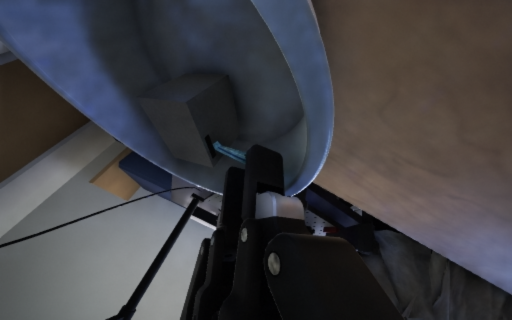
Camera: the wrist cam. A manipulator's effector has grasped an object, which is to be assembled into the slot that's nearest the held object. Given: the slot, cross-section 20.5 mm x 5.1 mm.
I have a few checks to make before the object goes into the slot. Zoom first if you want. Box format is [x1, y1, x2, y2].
[170, 110, 270, 210]
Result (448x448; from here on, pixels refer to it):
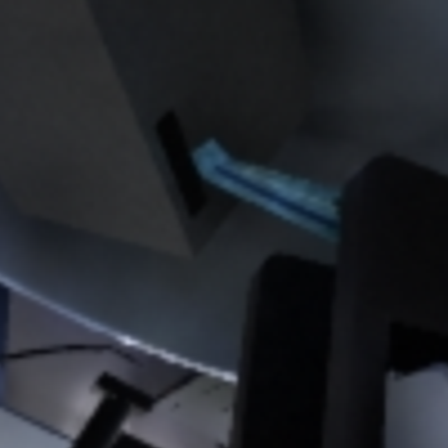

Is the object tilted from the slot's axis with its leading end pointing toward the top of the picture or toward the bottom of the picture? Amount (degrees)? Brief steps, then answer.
Leading end at (194, 156)
20 mm back along its center line: (296, 200)
If it were straight, that would be at (302, 179)
The difference has a component of 21.8 px toward the bottom of the picture
At about 6.48 px/mm, that's 21.8 / 6.48 = 3.4 mm
Its back end leans asin(3.4 / 20) = 10° that way, so its leading end points toward the top of the picture
So: up, 10°

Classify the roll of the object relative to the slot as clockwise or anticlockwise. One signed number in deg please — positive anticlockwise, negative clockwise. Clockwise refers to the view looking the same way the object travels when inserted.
-4

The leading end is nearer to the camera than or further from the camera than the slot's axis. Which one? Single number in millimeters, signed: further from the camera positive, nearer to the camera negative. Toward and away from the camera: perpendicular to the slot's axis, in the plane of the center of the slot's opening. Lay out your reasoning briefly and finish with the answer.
Leading end at (194, 156), slot at (182, 166)
Gap along the axis ≈ 2.8 mm
Pushed straight in, it lands at (180, 153)
Its miss has a component of 5.1 px nearer to the camera
Scale that way ≈ 3.74 px/mm
Offset = 5.1 / 3.74 = 1.4 mm
So: -1.4
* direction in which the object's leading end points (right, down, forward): [-0.88, -0.37, 0.30]
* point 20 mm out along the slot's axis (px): (287, 189)
